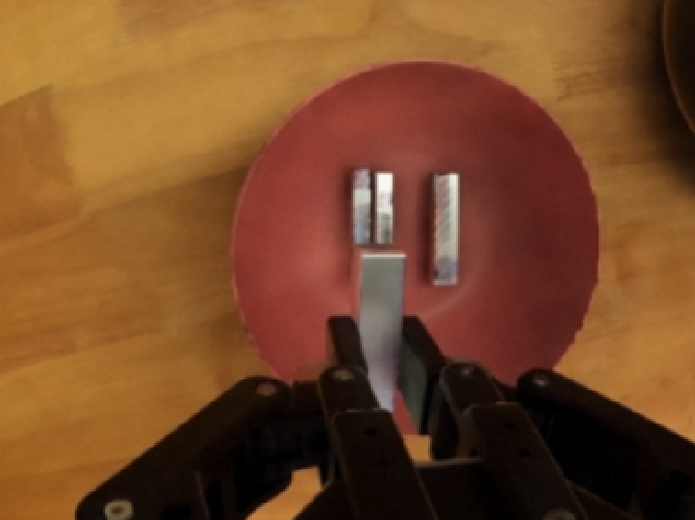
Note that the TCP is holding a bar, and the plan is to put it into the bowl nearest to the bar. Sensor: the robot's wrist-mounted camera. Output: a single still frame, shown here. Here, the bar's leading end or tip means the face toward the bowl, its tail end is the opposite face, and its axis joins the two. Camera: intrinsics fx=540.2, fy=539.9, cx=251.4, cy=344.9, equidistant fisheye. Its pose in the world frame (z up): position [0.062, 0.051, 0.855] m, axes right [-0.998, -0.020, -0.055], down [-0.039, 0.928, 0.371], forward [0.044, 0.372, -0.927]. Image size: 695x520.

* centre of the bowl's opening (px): (432, 262)
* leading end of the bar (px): (370, 331)
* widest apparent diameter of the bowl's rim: 376 px
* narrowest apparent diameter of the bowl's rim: 360 px
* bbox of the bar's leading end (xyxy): [345, 242, 394, 411]
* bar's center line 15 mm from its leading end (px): (378, 349)
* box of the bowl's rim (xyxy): [234, 64, 599, 434]
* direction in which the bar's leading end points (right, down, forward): [0.03, -0.38, 0.93]
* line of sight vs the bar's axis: 23°
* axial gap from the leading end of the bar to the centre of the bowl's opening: 5.7 cm
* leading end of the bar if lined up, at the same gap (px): (476, 302)
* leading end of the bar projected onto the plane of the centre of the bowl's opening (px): (349, 284)
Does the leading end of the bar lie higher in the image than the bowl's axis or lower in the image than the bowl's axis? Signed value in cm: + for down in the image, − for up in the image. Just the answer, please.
1.1
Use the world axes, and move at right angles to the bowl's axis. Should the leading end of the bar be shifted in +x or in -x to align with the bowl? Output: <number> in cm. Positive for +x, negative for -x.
-3.5
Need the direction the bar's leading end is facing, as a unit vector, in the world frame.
[0.03, -0.01, -1.00]
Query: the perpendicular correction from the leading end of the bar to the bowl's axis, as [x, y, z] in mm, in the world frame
[-34.7, -11.6, 0.0]
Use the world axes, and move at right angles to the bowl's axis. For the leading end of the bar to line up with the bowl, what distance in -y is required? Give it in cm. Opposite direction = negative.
1.2
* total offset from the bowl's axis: 3.7 cm
